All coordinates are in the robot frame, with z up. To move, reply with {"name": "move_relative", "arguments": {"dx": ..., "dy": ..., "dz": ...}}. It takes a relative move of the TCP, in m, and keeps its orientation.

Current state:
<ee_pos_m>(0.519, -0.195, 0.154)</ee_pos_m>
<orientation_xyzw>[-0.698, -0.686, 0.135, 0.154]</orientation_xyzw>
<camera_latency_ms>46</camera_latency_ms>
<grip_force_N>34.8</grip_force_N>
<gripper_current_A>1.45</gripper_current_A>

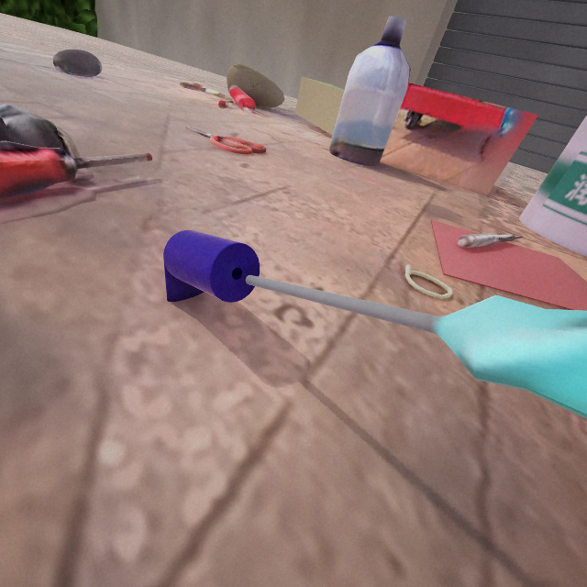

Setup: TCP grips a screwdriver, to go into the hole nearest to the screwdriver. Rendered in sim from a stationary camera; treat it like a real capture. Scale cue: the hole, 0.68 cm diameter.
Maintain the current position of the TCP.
{"name": "move_relative", "arguments": {"dx": 0.000, "dy": 0.000, "dz": 0.000}}

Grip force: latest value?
34.8 N
